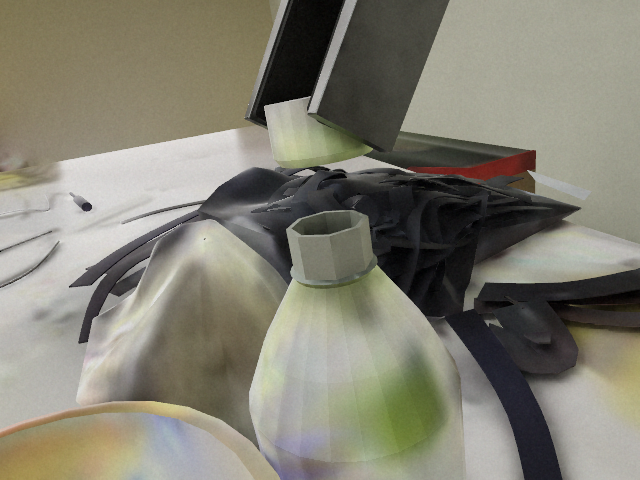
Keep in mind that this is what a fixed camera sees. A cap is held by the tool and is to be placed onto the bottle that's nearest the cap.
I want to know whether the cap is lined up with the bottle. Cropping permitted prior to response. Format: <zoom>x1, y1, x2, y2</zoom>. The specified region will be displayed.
<zoom>210, 70, 410, 270</zoom>
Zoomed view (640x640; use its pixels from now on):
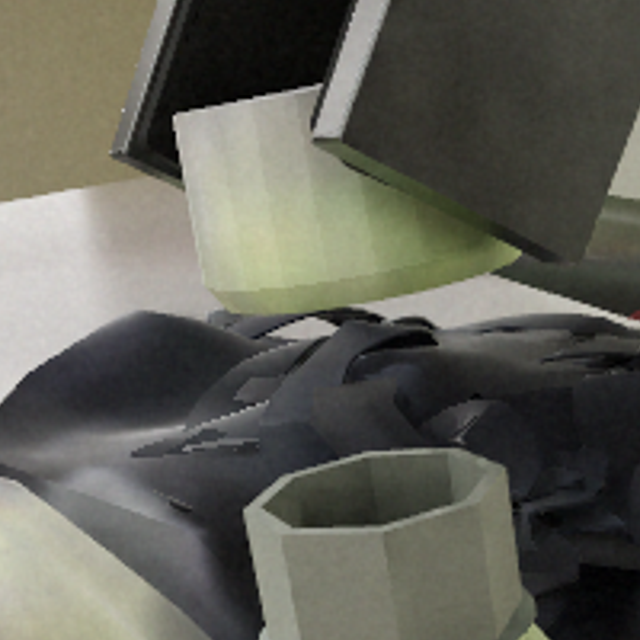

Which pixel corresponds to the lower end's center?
x=372, y=278

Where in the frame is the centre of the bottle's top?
x=374, y=487

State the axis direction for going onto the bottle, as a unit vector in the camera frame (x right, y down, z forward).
[0.15, 0.93, 0.35]

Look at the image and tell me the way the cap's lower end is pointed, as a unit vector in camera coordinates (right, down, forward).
[0.18, 0.93, 0.32]

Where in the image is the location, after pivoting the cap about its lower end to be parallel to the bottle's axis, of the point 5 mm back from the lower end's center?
x=364, y=220

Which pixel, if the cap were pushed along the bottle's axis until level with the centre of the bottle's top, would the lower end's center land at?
x=401, y=471

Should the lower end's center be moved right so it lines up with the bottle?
No

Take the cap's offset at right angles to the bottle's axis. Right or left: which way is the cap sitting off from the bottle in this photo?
right

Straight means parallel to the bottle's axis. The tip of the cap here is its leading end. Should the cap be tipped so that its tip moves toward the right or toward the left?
Its tip should move toward the left.

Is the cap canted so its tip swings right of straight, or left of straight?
Right

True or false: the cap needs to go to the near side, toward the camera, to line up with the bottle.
True

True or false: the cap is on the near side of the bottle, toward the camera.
False

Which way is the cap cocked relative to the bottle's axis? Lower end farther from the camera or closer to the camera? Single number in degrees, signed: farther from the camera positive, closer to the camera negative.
-2

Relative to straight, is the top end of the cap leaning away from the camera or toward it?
It leans 2 degrees away from the camera.

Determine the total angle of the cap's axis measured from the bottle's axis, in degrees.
3
